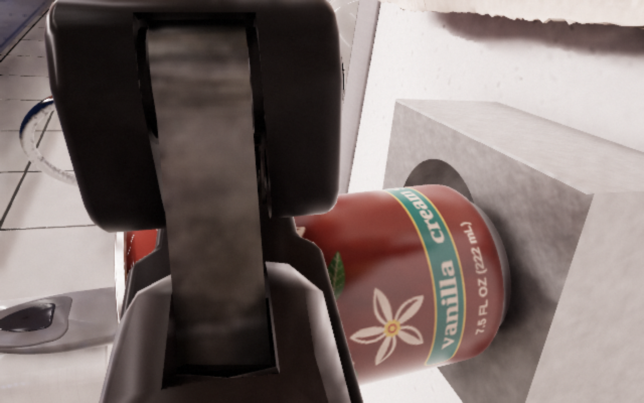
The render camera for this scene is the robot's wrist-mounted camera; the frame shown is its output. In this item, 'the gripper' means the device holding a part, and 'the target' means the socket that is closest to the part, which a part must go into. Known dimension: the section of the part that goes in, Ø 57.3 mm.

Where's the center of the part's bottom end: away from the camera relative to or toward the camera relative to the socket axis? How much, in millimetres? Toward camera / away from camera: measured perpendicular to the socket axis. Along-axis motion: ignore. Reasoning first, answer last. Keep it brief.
Leading end at (464, 266), socket at (432, 236)
Gap along the axis ≈ 1.7 mm
Pushed straight in, it lands at (468, 265)
Its miss has a component of 32.5 px toward the camera
Scale that way ≈ 1.54 px/mm
Offset = 32.5 / 1.54 = 21.1 mm
=> toward, 21.1 mm
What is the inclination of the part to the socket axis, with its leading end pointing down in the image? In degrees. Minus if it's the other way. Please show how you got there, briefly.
Leading end at (464, 266)
30 mm back along its center line: (384, 280)
If it were straight, that would be at (383, 274)
The difference has a component of 6.1 px down in the image
At about 3.19 px/mm, that's 6.1 / 3.19 = 1.9 mm
Its tail end leans asin(1.9 / 30) = 4° that way, so its leading end points up in the image
=> -4
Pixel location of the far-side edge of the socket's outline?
(397, 241)
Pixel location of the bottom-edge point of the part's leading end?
(476, 337)
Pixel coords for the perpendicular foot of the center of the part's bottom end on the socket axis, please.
(428, 236)
